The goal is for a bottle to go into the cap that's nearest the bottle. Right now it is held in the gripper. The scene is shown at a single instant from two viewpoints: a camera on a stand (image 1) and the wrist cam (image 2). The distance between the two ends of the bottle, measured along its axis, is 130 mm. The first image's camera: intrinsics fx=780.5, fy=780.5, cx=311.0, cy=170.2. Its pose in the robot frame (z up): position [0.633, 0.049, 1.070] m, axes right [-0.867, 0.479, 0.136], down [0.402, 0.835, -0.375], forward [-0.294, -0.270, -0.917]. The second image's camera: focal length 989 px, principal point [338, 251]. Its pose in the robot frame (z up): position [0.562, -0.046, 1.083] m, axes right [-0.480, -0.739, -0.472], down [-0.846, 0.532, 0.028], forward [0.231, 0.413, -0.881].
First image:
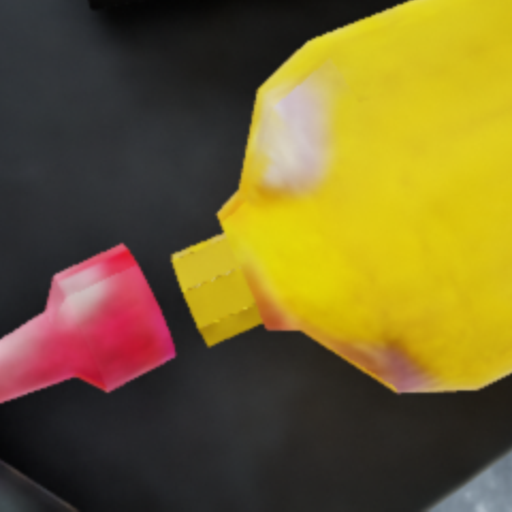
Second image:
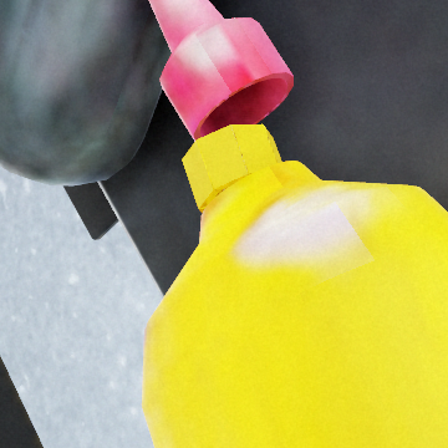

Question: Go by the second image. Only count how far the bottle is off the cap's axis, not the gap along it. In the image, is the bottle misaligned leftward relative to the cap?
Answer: Yes

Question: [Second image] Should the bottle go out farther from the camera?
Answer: Yes

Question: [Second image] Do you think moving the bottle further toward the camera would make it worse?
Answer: Yes

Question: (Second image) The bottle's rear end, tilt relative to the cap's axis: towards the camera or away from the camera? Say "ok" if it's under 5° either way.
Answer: towards

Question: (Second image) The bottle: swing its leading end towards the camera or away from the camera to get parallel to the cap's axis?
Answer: towards
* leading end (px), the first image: [190, 300]
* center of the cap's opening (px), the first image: [146, 301]
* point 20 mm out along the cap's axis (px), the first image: [257, 249]
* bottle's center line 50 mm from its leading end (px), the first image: [478, 174]
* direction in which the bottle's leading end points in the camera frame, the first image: [-0.91, 0.38, -0.13]
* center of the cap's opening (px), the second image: [243, 108]
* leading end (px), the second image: [228, 148]
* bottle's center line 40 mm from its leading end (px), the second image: [309, 376]
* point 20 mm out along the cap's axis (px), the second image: [305, 209]
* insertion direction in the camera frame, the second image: [-0.52, -0.84, 0.16]
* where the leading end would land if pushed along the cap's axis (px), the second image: [211, 121]
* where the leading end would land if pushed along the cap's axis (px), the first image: [157, 315]

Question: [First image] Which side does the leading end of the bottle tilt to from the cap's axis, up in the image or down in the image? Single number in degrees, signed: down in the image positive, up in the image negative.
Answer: -2

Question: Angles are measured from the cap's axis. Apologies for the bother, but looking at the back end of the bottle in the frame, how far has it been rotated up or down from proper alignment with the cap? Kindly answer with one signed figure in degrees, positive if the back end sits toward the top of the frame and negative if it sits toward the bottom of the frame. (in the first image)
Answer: -2°
